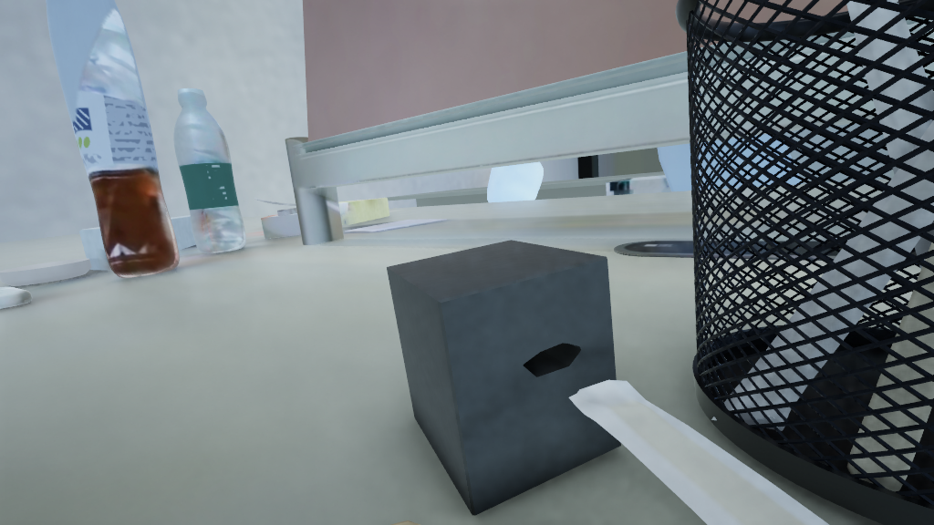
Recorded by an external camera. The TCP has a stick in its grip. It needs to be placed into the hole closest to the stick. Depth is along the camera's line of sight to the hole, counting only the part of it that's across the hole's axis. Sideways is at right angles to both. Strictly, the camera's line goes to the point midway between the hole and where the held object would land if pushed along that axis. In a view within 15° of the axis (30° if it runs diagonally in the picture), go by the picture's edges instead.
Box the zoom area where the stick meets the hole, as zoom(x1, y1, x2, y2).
zoom(410, 45, 890, 525)
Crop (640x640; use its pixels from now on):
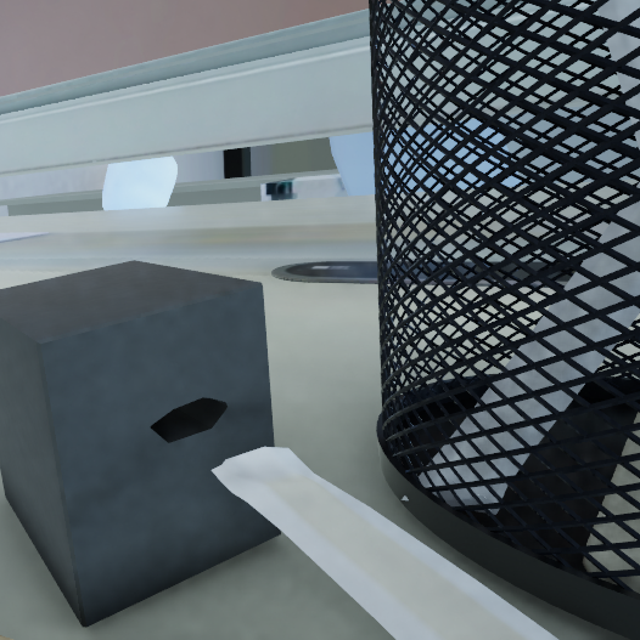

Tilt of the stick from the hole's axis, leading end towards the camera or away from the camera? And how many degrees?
6 degrees away

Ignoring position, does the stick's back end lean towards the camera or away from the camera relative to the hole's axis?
towards

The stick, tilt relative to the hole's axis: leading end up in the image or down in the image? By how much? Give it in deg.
6 degrees up

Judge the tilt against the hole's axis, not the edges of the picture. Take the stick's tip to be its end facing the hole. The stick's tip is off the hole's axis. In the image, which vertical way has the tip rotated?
Up

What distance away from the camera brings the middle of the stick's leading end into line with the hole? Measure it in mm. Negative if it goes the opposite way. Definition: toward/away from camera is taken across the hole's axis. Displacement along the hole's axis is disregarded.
1.6

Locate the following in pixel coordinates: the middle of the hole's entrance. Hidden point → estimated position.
x=190, y=418

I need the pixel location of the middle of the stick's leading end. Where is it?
x=247, y=459

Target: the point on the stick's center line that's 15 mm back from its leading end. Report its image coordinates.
x=335, y=531

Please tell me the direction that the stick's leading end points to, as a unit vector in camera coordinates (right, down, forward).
[-0.26, -0.16, 0.95]

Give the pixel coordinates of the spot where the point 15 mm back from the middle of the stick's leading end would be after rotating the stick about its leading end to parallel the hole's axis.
x=354, y=524

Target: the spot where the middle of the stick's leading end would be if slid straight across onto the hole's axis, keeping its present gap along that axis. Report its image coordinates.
x=258, y=459

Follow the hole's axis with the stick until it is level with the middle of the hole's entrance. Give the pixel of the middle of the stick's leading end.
x=180, y=418
